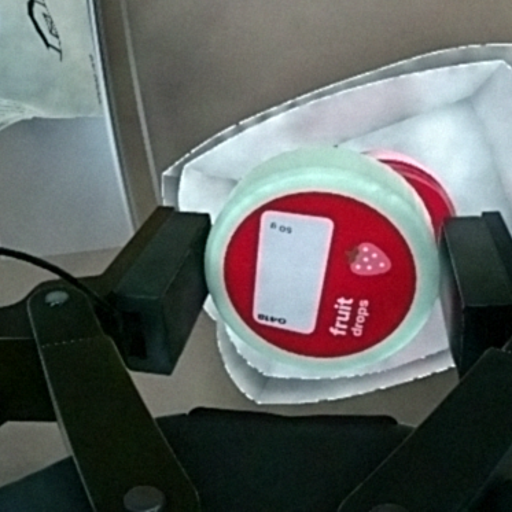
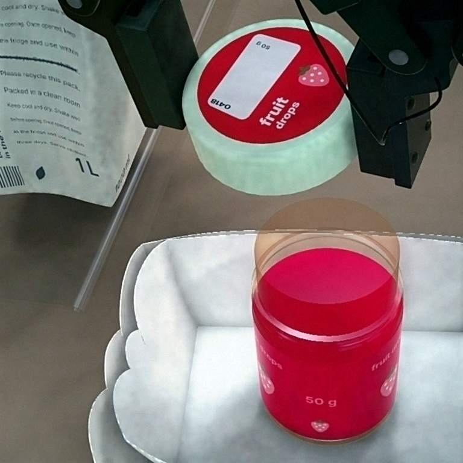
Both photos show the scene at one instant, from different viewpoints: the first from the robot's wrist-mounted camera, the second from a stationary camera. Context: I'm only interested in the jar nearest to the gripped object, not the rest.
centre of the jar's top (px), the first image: [388, 247]
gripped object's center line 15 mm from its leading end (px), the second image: [273, 90]
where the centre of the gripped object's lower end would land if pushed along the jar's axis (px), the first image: [330, 220]
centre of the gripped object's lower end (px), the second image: [281, 122]
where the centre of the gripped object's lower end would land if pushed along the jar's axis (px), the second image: [285, 215]
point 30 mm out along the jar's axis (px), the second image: [326, 180]
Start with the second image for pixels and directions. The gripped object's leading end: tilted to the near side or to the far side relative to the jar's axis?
far side
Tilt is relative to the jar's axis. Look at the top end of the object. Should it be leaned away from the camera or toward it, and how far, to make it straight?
Away from the camera, 11 degrees
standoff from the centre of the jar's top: 40.6 mm
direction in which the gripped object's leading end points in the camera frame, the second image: [0.20, 0.53, 0.82]
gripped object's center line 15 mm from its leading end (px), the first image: [321, 275]
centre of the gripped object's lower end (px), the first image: [325, 248]
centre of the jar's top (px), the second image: [326, 247]
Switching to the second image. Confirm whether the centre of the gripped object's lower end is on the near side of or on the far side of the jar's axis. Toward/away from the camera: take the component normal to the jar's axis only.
far side
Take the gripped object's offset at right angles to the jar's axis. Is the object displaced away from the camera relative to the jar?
Yes
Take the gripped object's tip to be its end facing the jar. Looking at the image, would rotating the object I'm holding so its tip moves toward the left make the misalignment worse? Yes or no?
No
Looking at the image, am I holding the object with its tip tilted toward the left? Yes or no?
No
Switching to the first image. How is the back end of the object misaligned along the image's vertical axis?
Tilted down
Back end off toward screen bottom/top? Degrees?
Toward screen bottom, 13°
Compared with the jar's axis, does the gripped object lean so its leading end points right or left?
right
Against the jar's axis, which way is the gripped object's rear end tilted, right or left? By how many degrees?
left, 2°
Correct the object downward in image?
Yes
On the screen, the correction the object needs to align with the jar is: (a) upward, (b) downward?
(b) downward
